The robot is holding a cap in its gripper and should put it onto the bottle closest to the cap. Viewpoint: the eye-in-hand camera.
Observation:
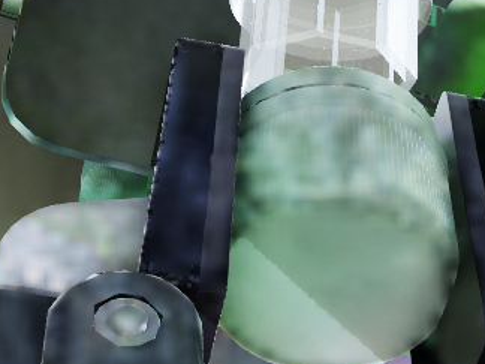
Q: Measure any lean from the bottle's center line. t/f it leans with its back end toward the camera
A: true

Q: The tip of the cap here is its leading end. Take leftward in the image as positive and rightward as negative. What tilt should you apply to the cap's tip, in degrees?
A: -3.2°

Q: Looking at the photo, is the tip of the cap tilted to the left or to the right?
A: To the left.

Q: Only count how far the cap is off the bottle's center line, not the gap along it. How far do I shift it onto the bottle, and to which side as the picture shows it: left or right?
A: 1 mm to the left

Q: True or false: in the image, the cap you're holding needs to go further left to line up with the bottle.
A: True

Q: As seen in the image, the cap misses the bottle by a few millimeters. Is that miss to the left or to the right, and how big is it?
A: To the right, 1 mm
